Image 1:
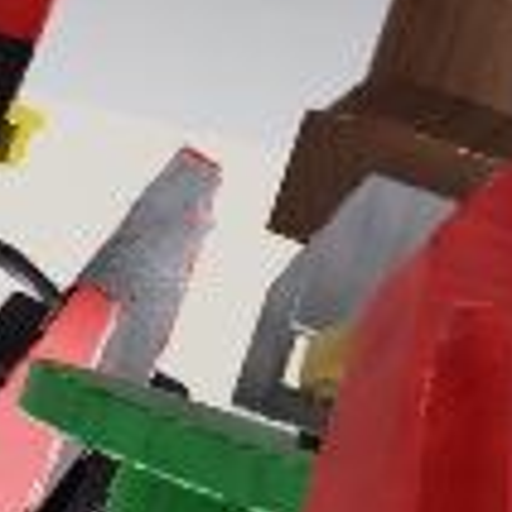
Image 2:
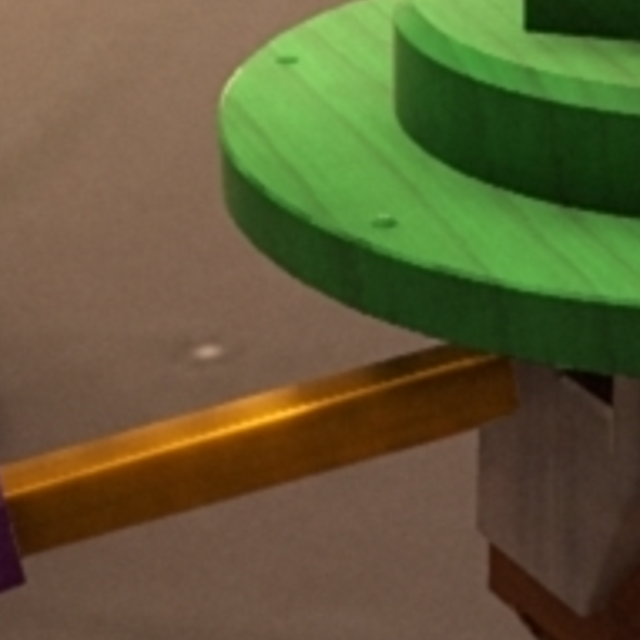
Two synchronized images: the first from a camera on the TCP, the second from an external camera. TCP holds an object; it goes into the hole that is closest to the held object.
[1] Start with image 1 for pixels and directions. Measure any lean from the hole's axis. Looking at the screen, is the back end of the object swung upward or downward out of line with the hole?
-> upward
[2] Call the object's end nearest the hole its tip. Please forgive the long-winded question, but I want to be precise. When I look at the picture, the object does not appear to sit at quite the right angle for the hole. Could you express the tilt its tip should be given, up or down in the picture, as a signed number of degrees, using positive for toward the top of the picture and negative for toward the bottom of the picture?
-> +5°
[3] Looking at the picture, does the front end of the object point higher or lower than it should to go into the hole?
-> lower
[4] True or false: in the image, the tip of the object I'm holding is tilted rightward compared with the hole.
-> False
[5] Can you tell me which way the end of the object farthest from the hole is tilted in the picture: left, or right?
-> Right
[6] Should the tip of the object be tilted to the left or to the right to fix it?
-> The tip should be tilted to the right.
